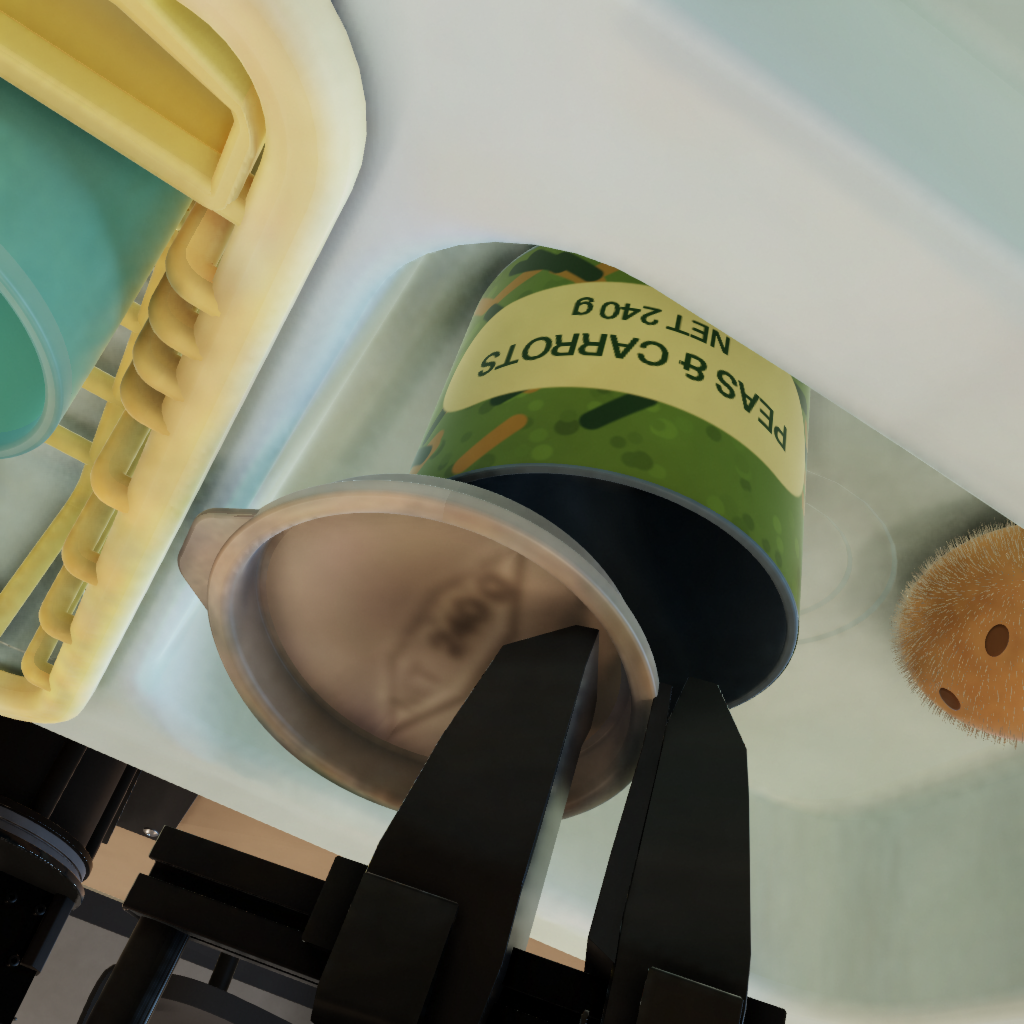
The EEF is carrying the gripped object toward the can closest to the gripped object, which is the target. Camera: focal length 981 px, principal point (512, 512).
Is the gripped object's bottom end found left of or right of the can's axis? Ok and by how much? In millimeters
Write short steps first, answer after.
Leading end at (443, 634), can at (579, 614)
Gap along the axis ≈ 8.4 mm
Pushed straight in, it lands at (457, 589)
Its miss has a component of 123.7 px left
Scale that way ≈ 6.62 px/mm
Offset = 123.7 / 6.62 = 18.7 mm
So: 18.7 mm left
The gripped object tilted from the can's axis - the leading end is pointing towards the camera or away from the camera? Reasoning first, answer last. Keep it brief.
If it were straight, the gripped object would be seen about 58° from end-on
It's seen about 47° from end-on
Its back end leans 58 - 47 = 11° towards the camera, so its leading end points away from the camera
So: away
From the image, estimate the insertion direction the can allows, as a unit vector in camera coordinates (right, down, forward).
[0.23, -0.74, 0.64]
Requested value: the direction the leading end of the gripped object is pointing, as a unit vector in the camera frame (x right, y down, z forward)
[0.23, -0.59, 0.78]
